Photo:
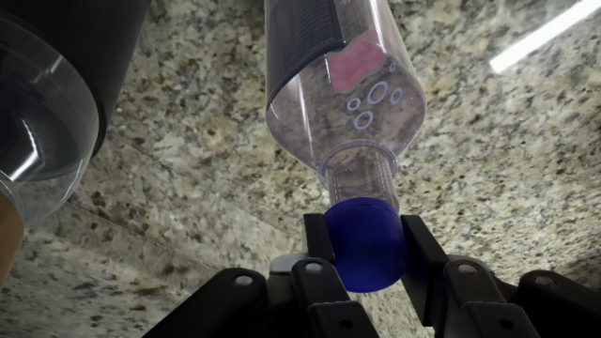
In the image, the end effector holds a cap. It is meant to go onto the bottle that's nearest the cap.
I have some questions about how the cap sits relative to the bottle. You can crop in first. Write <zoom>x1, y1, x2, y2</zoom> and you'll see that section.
<zoom>300, 130, 470, 300</zoom>
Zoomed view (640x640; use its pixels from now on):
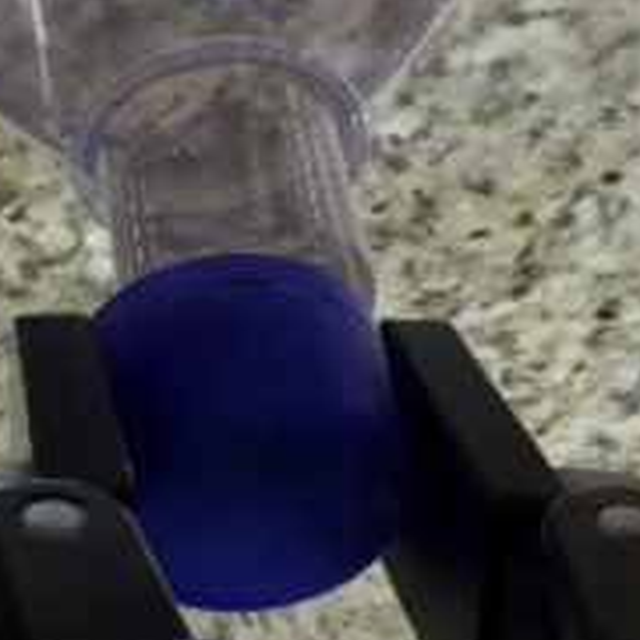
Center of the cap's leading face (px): [224, 364]
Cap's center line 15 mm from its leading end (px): [245, 486]
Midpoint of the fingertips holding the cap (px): [220, 405]
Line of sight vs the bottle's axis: 52.2°
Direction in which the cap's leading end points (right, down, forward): [-0.03, -0.63, 0.77]
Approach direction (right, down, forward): [-0.06, -0.72, 0.69]
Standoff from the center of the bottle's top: 6.0 mm
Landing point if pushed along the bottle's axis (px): [215, 316]
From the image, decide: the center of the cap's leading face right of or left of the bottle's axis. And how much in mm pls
Left, 3.3 mm
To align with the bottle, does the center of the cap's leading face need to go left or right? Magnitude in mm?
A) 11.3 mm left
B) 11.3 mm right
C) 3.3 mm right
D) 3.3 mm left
C
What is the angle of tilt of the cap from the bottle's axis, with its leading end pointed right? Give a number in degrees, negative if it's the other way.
0.2
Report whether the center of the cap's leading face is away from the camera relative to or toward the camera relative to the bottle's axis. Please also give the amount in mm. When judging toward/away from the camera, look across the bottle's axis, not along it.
Away, 0.4 mm
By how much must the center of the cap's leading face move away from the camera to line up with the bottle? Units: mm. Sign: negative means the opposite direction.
-0.4
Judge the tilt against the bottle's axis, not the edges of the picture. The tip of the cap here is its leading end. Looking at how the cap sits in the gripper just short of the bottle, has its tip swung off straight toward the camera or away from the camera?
Its tip has swung 6.8° away from the camera.
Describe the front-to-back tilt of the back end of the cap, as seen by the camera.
Leaning toward the camera
